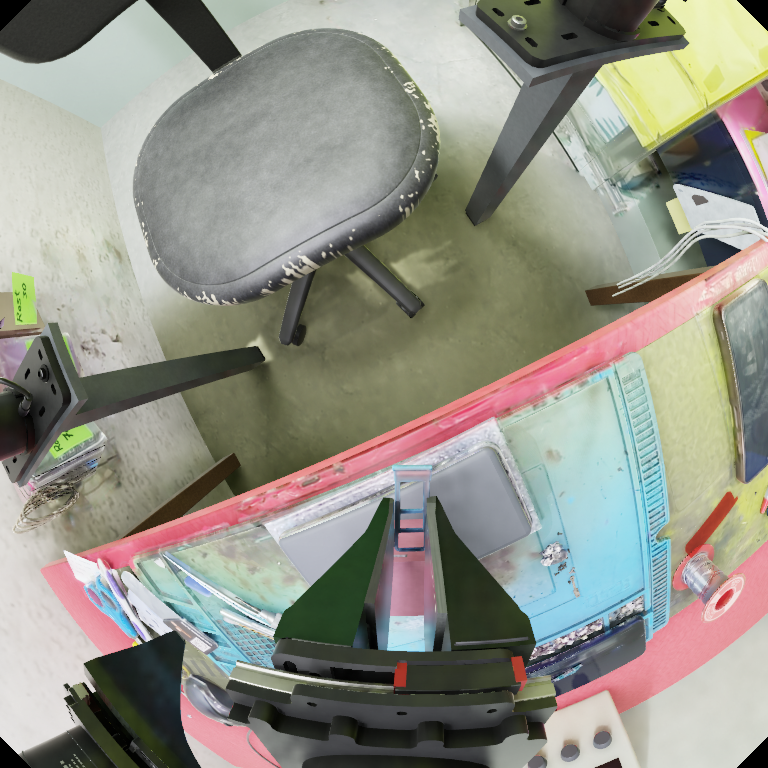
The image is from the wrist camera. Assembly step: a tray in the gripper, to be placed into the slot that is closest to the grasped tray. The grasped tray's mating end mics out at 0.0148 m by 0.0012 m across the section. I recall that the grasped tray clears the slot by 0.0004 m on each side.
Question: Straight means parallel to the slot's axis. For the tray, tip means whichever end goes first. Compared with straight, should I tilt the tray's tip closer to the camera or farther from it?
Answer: Farther from the camera.

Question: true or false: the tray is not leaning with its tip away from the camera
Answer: true

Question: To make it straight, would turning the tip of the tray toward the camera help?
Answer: No

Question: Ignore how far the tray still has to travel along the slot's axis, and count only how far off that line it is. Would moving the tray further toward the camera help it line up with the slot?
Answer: No

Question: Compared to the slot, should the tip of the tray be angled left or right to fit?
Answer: Right.

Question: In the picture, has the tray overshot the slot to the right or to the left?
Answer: It has overshot to the right.

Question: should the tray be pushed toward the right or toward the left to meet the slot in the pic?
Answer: toward the left
